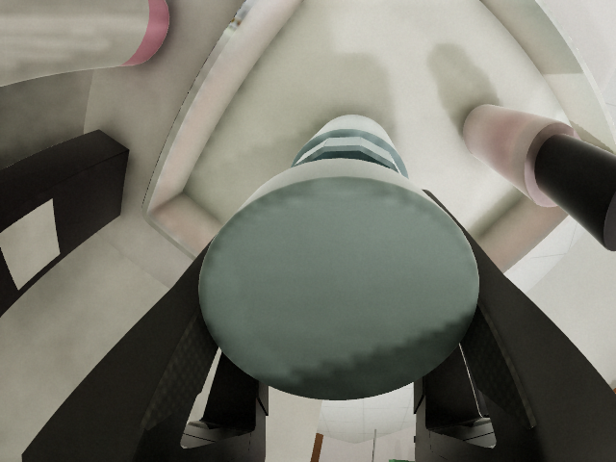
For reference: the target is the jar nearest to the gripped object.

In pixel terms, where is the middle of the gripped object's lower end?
(338,270)

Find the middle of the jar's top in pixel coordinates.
(345,209)

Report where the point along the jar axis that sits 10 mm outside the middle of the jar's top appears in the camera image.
(342,226)

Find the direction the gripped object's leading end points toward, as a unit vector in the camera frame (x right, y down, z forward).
[0.08, -0.41, 0.91]

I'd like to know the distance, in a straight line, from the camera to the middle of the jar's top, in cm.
7.3 cm

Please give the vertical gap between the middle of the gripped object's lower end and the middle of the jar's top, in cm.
2.66 cm

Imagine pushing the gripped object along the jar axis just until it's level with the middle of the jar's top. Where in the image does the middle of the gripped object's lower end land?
(347,210)

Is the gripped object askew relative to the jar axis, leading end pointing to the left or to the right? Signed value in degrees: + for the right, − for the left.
-5.5

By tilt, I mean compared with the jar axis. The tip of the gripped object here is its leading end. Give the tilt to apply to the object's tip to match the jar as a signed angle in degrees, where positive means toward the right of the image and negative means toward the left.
+5.5°

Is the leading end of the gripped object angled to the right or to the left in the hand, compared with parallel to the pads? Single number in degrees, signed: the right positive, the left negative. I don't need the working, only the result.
-0.5

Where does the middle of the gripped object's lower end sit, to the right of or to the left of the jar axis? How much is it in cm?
Right, 0.05 cm

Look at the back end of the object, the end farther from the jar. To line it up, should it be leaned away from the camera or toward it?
Away

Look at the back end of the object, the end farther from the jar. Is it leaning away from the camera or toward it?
Toward it
